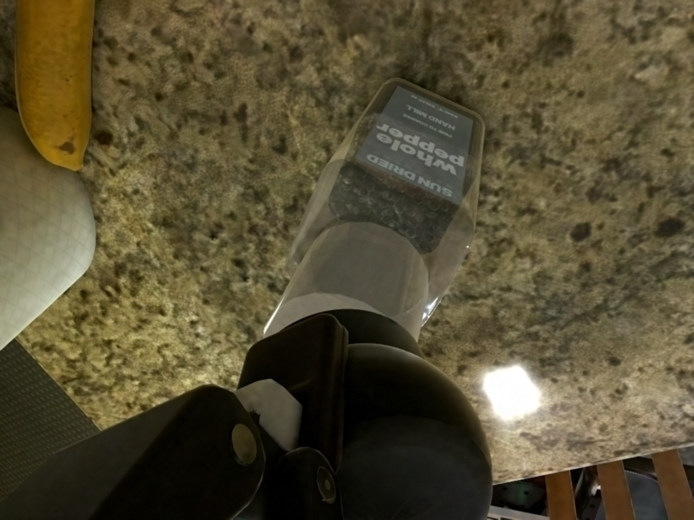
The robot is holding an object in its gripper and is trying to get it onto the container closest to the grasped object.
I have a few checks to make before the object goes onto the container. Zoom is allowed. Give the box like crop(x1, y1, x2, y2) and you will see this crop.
crop(140, 190, 470, 520)
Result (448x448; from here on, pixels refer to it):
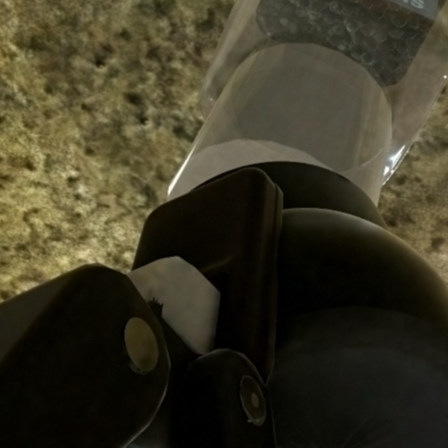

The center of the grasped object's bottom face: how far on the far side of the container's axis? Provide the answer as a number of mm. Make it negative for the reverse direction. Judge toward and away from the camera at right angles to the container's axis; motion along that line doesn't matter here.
-1.8

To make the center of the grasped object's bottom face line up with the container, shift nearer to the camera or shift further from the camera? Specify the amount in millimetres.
Further, 1.8 mm

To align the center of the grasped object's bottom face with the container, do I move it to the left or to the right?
Left

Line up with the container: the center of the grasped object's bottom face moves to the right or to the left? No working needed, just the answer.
Left

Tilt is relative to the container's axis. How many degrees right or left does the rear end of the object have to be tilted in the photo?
22° left.

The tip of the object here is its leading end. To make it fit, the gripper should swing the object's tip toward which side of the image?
Right

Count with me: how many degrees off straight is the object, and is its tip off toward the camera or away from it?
15 degrees, away from the camera.

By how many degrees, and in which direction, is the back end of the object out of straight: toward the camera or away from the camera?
15°, toward the camera
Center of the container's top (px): (265, 226)
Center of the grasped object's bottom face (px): (266, 274)
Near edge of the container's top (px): (293, 146)
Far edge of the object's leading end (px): (240, 376)
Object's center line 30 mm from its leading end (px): (306, 390)
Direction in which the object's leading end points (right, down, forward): [-0.22, -0.39, 0.89]
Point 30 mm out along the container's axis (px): (222, 339)
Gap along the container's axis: 14.0 mm
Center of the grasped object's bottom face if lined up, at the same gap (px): (246, 274)
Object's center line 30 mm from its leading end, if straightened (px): (219, 408)
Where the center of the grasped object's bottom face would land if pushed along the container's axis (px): (283, 226)
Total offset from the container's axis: 3.9 mm
